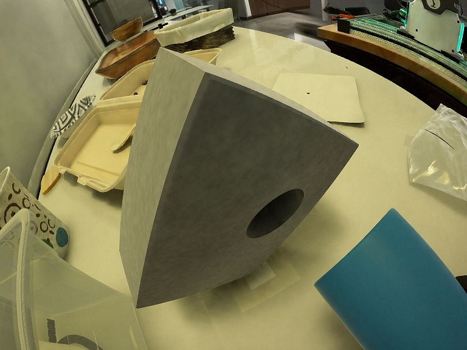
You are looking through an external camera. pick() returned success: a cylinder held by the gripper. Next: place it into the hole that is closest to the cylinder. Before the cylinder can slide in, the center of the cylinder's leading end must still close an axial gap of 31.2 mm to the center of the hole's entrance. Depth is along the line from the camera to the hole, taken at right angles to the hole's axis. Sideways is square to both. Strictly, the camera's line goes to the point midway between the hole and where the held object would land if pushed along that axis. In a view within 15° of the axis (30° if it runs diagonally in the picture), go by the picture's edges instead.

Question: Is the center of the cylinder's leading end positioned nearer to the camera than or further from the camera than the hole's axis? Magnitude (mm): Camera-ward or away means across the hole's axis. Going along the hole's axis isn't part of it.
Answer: nearer, 23.9 mm
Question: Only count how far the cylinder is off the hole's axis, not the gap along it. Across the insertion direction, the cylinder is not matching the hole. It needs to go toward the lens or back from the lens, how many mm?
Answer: Back from the lens, 23.9 mm.
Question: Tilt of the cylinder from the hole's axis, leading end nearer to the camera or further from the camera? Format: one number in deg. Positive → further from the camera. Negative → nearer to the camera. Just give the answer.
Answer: 2
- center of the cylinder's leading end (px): (354, 248)
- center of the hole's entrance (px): (276, 215)
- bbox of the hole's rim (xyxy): [246, 188, 304, 238]
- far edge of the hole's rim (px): (285, 222)
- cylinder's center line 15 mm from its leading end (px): (389, 288)
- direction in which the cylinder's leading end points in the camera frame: [-0.48, -0.61, 0.63]
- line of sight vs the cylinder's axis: 89 degrees
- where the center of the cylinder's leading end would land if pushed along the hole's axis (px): (284, 172)
